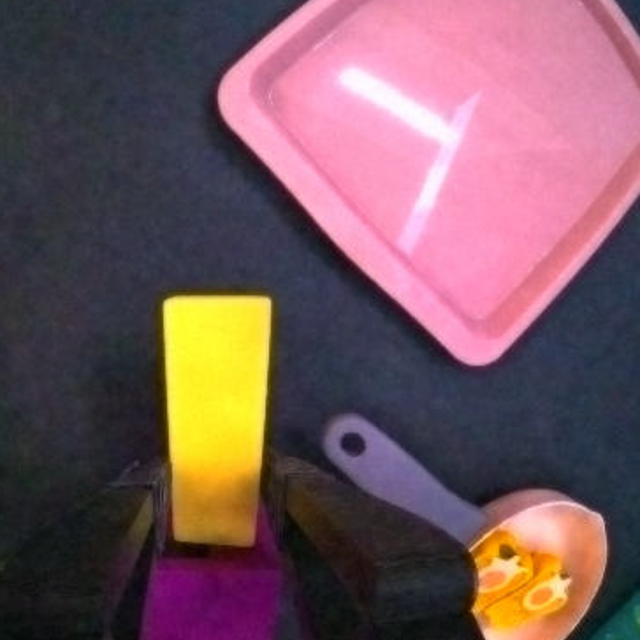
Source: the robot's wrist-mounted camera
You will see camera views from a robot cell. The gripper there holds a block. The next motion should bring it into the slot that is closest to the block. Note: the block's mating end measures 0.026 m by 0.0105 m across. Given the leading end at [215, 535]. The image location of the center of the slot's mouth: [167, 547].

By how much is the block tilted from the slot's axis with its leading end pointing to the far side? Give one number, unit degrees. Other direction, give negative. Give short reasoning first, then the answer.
If it were straight, the block would be seen about 59° from end-on
It's seen about 51° from end-on
Its back end leans 59 - 51 = 8° to the near side, so its leading end points to the far side
So: 8
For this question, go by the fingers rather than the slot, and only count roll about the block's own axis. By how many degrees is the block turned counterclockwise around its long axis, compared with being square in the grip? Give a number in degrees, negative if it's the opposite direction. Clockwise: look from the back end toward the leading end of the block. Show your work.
Across its leading end, its midline runs from [176, 532] to [254, 539]
Square in the fingers, that would run from [175, 536] to [254, 534]
So it's rolled about 10° clockwise
So: -10
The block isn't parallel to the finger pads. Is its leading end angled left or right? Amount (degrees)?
0°
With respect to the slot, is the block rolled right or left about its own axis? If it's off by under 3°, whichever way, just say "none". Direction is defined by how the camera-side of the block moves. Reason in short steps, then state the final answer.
Across its leading end, its midline runs from [176, 532] to [254, 539]
Matched to the slot, that would run from [175, 536] to [254, 534]
So it's rolled about 9° left
So: left
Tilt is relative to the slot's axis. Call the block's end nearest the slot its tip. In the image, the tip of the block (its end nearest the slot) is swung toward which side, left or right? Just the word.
right
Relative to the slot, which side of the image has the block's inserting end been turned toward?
Right
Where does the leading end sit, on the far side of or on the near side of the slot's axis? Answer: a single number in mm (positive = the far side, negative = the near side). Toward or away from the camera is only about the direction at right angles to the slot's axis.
4.5
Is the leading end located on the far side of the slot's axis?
yes
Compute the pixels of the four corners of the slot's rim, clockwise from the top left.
[126, 536], [210, 537], [212, 558], [122, 557]
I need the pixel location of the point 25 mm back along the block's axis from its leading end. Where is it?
[216, 469]
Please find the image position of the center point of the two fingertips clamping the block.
[214, 460]
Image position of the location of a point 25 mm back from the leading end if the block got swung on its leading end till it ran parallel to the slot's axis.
[218, 464]
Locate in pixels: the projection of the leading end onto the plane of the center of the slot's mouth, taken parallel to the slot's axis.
[215, 540]
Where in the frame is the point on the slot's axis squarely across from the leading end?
[167, 542]
